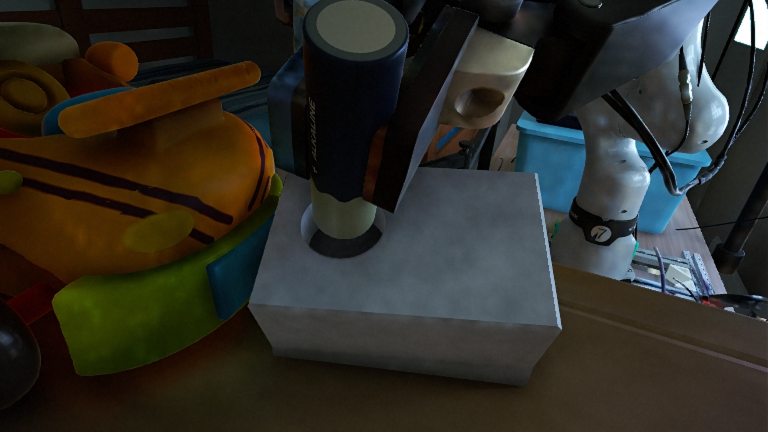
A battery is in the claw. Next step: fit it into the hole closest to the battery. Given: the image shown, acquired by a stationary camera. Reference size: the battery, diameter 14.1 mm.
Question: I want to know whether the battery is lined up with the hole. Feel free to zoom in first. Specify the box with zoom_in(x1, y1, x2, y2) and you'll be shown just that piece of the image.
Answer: zoom_in(200, 0, 590, 390)
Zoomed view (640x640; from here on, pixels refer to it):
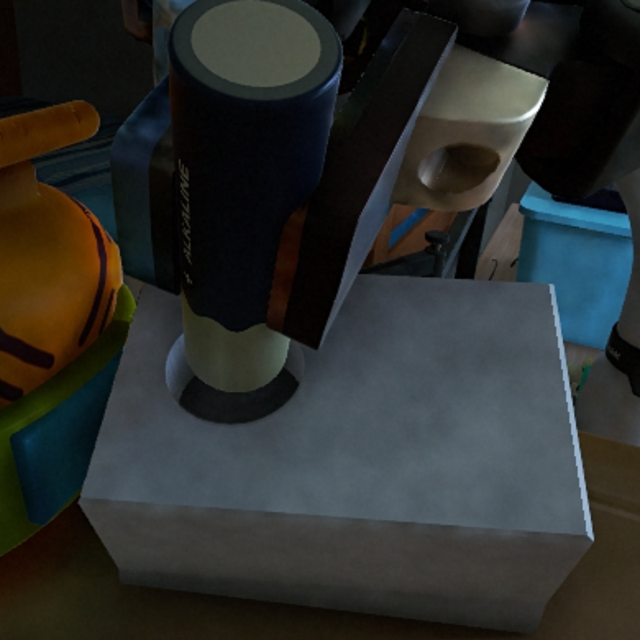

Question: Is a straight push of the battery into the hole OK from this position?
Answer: Not yet. Tilt the battery's tail end 6 deg left and 9 deg away from the camera, pivoting on its leading end. Then guide it straight in.

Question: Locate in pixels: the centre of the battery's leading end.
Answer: [236, 352]

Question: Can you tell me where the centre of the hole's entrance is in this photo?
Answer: [234, 364]

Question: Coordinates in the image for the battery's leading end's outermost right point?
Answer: [285, 347]

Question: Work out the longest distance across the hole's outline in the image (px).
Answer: 139

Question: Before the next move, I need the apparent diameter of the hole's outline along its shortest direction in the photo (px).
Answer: 111

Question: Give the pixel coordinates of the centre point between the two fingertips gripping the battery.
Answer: [223, 262]

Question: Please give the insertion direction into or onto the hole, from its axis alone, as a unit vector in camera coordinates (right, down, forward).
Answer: [0.02, 0.60, 0.80]

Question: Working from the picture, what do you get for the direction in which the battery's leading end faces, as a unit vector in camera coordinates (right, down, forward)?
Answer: [-0.11, 0.49, 0.87]

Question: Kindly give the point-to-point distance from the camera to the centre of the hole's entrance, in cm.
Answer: 10.3 cm

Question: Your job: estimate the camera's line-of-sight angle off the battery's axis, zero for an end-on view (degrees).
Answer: 29

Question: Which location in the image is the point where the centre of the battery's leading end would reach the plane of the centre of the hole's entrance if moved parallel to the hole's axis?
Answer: [237, 361]
